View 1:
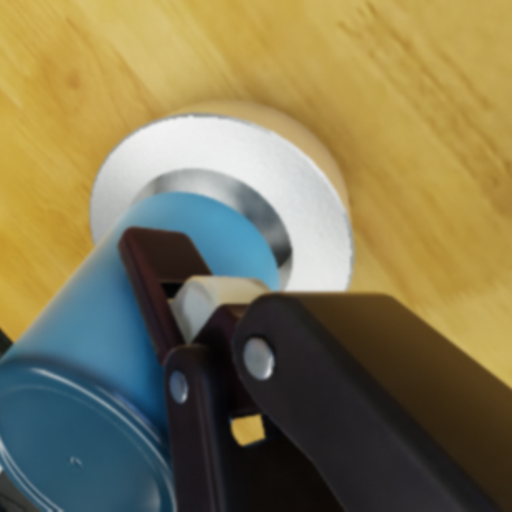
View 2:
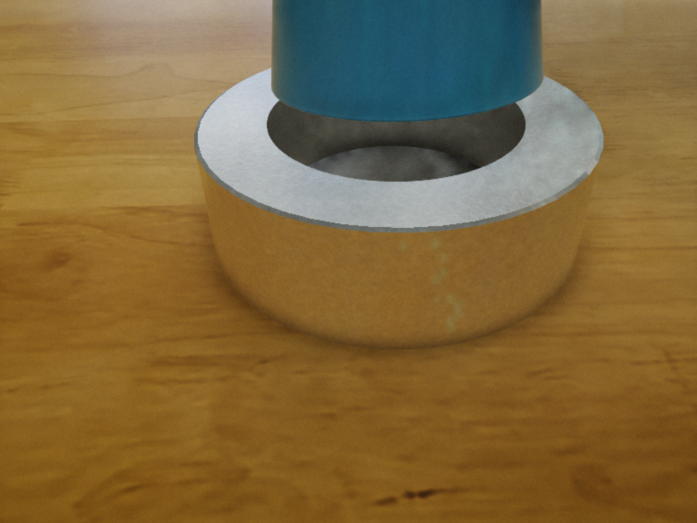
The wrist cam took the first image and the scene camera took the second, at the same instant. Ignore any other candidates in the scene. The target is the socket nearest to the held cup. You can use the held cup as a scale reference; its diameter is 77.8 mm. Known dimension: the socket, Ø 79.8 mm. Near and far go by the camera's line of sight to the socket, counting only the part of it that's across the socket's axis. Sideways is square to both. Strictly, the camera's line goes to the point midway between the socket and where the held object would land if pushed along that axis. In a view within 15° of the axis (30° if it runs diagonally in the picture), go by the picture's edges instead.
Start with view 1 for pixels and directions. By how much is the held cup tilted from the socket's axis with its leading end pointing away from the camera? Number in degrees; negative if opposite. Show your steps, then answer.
If it were straight, the held cup would be seen about 41° from end-on
It's seen about 35° from end-on
Its back end leans 41 - 35 = 6° nearer to the camera, so its leading end points further from the camera
So: 6
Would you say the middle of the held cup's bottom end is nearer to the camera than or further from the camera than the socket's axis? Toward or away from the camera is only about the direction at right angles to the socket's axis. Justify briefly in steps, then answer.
View 1: leading end at (185, 277), socket at (200, 251)
View 2: leading end at (404, 76), socket at (394, 115)
Let g be the gap along the axis, d the offset away from view 1's camera, and s the offset to the right in view 1
s ≈ 0.4 mm
In view 1 it looks 13.1 mm out along the axis: 0.59 g + 0.81 d = 13.1
In view 2 it looks 11.0 mm out along the axis: 0.91 g - 0.38 d + 0.18 s = 11.0
Solving: g = 14.4 mm, d = 5.7 mm
So: further
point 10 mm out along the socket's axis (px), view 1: (193, 262)
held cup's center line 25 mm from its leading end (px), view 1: (165, 310)
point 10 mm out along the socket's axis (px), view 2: (395, 84)
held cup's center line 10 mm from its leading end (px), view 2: (404, 41)
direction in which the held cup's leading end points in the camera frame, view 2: [0.06, 0.84, 0.53]
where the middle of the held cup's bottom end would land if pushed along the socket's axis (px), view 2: (403, 122)
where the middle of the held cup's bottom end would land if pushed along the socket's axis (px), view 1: (196, 259)
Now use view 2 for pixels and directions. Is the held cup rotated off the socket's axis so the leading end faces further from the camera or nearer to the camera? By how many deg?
6 degrees nearer
